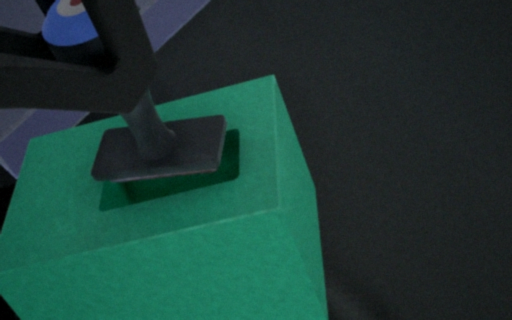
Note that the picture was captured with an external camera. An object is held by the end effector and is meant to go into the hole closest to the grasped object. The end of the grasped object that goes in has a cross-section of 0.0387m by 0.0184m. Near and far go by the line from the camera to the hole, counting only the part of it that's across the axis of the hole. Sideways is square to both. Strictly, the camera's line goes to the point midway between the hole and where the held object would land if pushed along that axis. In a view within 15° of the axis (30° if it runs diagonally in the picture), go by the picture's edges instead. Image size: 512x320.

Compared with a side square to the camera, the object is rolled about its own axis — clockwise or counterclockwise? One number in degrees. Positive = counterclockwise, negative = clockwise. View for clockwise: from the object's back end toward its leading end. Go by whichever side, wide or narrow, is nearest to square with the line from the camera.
-32
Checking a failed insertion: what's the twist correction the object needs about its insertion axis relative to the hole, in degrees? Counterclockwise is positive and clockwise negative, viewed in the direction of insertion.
9°
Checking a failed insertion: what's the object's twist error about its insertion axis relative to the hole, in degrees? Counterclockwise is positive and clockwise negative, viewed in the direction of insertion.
-9°
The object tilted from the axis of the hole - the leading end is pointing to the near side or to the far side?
Far side
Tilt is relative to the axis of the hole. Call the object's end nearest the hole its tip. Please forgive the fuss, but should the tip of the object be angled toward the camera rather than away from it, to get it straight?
Yes
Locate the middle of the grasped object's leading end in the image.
(167,163)
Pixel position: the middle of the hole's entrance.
(170,169)
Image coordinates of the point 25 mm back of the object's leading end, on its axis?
(134,104)
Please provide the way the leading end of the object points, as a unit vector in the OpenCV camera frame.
[0.28, 0.65, 0.71]
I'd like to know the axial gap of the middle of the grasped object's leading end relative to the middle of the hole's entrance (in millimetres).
2
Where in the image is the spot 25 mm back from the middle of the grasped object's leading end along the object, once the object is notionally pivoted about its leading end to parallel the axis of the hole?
(134,98)
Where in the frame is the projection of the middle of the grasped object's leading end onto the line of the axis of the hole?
(167,163)
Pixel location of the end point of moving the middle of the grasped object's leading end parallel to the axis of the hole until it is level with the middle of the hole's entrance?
(170,169)
